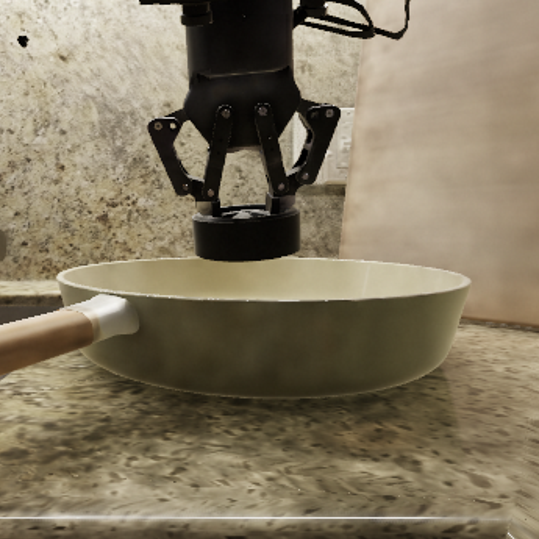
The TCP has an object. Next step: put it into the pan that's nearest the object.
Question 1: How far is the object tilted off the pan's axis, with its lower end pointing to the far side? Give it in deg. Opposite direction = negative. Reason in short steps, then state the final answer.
If it were straight, the object would be seen about 87° from end-on
It's seen about 77° from end-on
Its rear end leans 87 - 77 = 10° to the near side, so its lower end points to the far side
Final answer: +10

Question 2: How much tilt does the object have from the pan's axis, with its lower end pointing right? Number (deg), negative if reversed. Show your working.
Lower end at (247, 248)
30 mm back along its center line: (245, 211)
If it were straight, that would be at (247, 211)
The difference has a component of 2.0 px left
At about 1.27 px/mm, that's 2.0 / 1.27 = 1.6 mm
Its rear end leans asin(1.6 / 30) = 3° that way, so its lower end points right
Final answer: +3

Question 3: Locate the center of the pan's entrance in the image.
(251, 269)

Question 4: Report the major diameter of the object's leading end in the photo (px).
106

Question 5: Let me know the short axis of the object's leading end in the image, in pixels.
23

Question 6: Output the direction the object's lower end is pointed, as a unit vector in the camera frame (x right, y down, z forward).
[0.08, 0.97, 0.23]

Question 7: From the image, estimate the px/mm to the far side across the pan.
0.1

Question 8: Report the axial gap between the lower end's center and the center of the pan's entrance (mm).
15.1

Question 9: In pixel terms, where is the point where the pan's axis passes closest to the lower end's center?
(251, 250)

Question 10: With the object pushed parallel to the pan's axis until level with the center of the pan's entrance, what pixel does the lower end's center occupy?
(246, 267)
